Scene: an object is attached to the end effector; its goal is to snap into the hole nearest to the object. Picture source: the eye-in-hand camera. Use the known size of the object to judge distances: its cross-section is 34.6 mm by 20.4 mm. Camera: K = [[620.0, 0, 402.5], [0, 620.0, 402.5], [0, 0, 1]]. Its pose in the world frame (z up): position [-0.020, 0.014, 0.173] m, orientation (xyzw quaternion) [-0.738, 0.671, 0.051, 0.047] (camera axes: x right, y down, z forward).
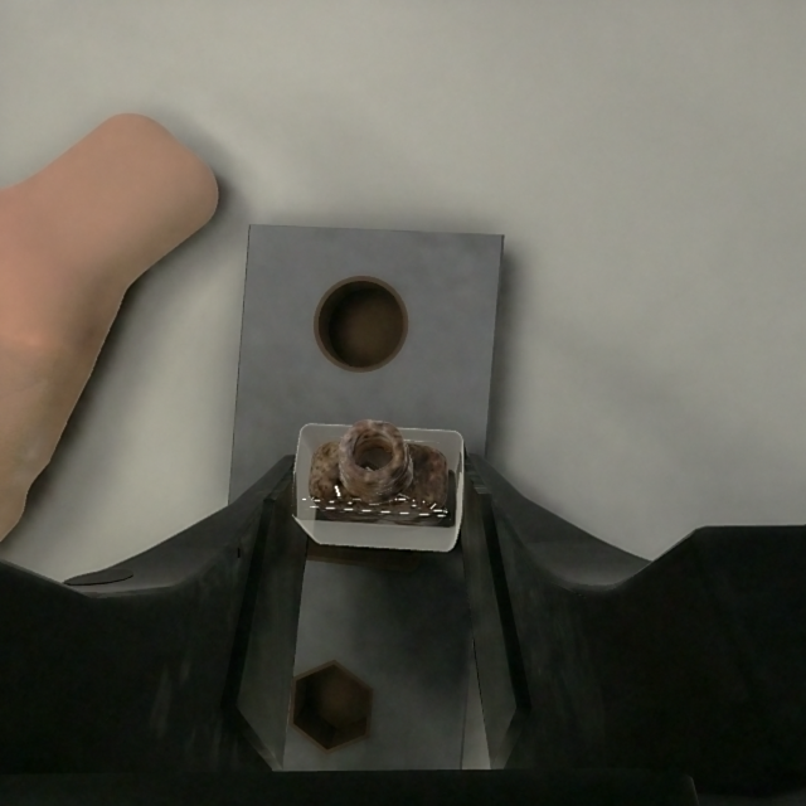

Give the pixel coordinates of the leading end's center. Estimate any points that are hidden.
[386, 507]

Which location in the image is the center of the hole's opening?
[345, 516]

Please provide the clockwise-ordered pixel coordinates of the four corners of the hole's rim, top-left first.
[281, 466], [418, 479], [411, 567], [274, 551]

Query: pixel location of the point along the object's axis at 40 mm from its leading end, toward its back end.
[374, 458]

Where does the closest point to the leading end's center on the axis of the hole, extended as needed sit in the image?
[337, 522]

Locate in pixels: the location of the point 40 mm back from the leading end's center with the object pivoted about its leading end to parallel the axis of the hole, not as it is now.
[350, 543]

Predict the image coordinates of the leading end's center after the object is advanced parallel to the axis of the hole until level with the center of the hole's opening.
[391, 502]

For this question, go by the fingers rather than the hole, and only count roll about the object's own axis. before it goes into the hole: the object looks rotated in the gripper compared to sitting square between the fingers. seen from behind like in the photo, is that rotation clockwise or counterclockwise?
clockwise

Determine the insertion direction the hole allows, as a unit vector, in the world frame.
[0.00, 0.00, -1.00]

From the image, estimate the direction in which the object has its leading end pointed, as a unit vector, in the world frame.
[-0.39, 0.06, -0.92]

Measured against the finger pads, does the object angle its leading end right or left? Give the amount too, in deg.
right, 1°

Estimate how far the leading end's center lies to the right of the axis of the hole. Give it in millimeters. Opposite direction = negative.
12

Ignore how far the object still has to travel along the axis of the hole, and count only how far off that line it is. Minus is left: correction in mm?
-12 mm

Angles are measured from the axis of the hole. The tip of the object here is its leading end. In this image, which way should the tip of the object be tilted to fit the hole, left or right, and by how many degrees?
Right, 6 degrees

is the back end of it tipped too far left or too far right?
right

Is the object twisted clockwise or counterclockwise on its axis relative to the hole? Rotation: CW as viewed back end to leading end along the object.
counterclockwise

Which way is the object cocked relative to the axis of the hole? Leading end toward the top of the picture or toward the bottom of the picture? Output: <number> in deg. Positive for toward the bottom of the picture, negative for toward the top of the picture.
23

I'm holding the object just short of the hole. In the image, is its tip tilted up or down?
Down

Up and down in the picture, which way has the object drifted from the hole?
Up

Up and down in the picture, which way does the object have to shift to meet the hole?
Down

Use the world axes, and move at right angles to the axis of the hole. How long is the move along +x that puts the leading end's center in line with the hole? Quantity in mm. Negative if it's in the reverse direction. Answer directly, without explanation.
-5

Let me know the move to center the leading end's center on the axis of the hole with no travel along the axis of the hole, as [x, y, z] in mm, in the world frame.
[-5.1, 11.9, 0.0]

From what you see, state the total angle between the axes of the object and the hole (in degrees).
23°
